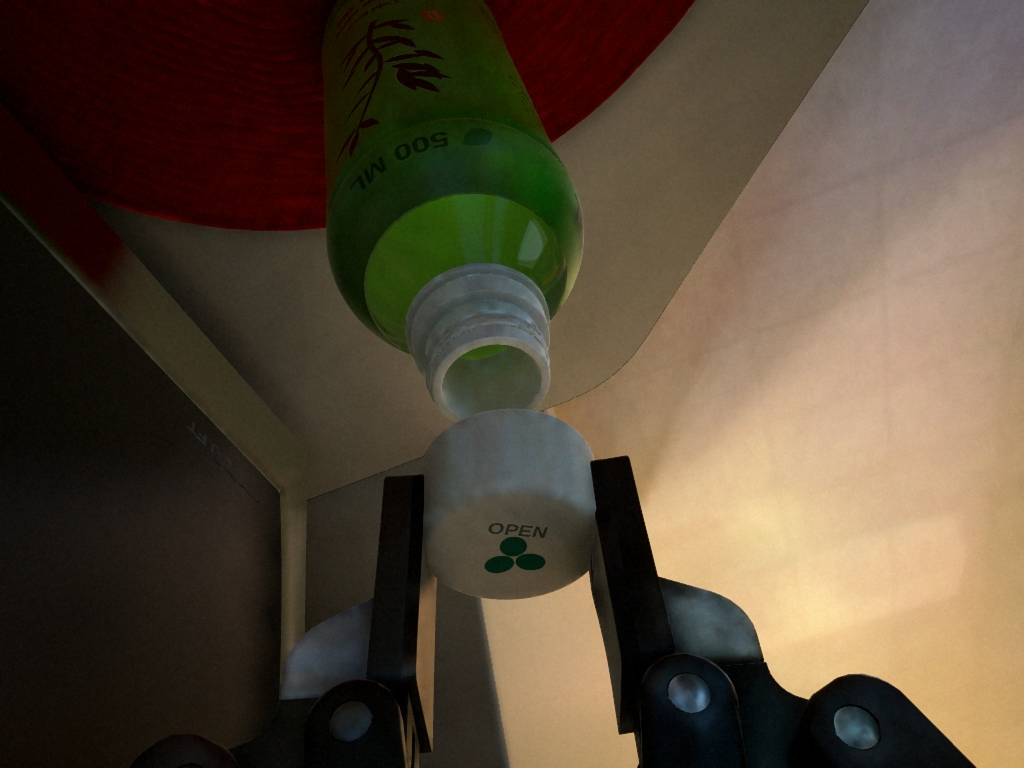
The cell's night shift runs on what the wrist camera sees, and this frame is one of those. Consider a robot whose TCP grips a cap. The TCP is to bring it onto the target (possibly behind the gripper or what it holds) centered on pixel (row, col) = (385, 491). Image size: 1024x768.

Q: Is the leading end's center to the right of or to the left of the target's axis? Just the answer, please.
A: left

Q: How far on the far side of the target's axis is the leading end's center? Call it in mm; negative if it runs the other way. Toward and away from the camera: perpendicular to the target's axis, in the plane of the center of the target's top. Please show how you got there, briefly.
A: Leading end at x=507, y=468, target at x=491, y=385
Gap along the axis ≈ 31.2 mm
Pushed straight on, it lands at x=481, y=357
Its miss has a component of 29.4 px nearer to the camera
Scale that way ≈ 3.78 px/mm
Offset = 29.4 / 3.78 = 7.8 mm
Answer: -7.8

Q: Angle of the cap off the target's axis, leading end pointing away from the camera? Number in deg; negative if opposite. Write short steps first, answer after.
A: Leading end at x=507, y=468
10 mm back along its center line: x=510, y=513
If it were straight, that would be at x=517, y=511
The difference has a component of 0.6 px further from the camera
At about 4.02 px/mm, that's 0.6 / 4.02 = 0.1 mm
Its back end leans asin(0.1 / 10) = 1° that way, so its leading end points nearer to the camera
Answer: -1

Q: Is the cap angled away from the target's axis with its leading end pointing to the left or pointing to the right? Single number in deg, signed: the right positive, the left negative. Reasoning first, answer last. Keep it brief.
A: Leading end at x=507, y=468
10 mm back along its center line: x=510, y=513
If it were straight, that would be at x=517, y=511
The difference has a component of 7.2 px to the left
At about 6.11 px/mm, that's 7.2 / 6.11 = 1.2 mm
Its back end leans asin(1.2 / 10) = 7° that way, so its leading end points to the right
Answer: 7
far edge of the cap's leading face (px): x=520, y=521
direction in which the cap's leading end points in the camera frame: [-0.06, -0.67, 0.74]
